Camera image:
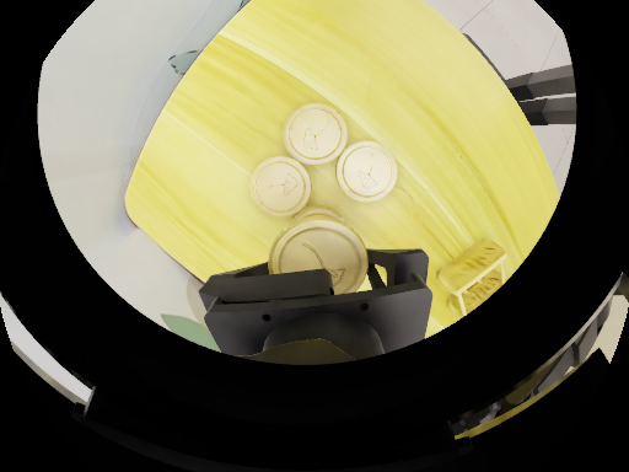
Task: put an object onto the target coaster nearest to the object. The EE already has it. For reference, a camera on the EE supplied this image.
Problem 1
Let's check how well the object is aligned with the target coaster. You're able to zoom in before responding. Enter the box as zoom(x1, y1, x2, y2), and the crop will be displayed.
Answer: zoom(200, 130, 410, 340)
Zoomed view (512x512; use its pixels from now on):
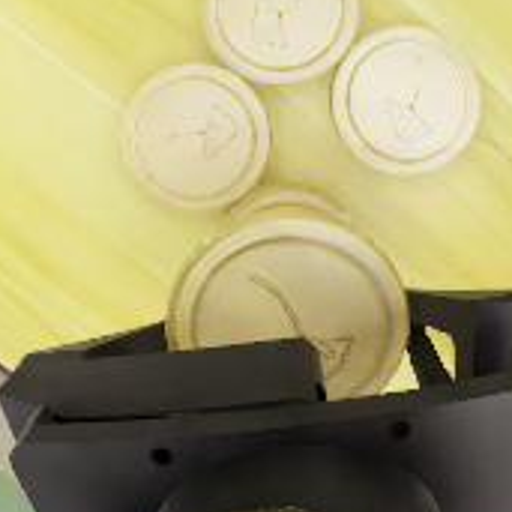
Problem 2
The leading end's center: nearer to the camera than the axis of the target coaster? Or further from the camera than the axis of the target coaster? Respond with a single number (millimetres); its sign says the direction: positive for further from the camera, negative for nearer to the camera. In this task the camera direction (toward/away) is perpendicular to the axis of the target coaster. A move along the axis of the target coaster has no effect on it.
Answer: -15.4
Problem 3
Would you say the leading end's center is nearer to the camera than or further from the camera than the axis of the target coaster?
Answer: nearer
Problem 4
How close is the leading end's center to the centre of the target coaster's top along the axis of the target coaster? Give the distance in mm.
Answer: Unclear from this far: about 78 to 106 mm. A closer look would help.
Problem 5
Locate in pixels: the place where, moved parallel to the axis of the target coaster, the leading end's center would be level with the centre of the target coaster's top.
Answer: x=287, y=235
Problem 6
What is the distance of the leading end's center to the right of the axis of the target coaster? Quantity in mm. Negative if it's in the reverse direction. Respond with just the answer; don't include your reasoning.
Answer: -0.5
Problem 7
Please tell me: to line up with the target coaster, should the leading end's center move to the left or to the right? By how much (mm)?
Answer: right, 0.5 mm
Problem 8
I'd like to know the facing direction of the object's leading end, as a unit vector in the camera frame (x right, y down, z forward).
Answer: [0.00, -0.34, 0.94]
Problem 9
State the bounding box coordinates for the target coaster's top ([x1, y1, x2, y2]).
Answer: [212, 189, 363, 331]
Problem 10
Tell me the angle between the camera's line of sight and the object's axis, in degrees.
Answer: 27 degrees
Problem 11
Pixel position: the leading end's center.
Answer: x=287, y=322
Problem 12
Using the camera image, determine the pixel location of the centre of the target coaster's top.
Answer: x=288, y=263
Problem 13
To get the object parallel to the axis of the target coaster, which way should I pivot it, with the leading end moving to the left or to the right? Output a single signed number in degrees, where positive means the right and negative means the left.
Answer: 1
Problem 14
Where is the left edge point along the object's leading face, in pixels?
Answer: x=170, y=323
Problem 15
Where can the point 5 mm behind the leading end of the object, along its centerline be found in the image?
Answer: x=287, y=329
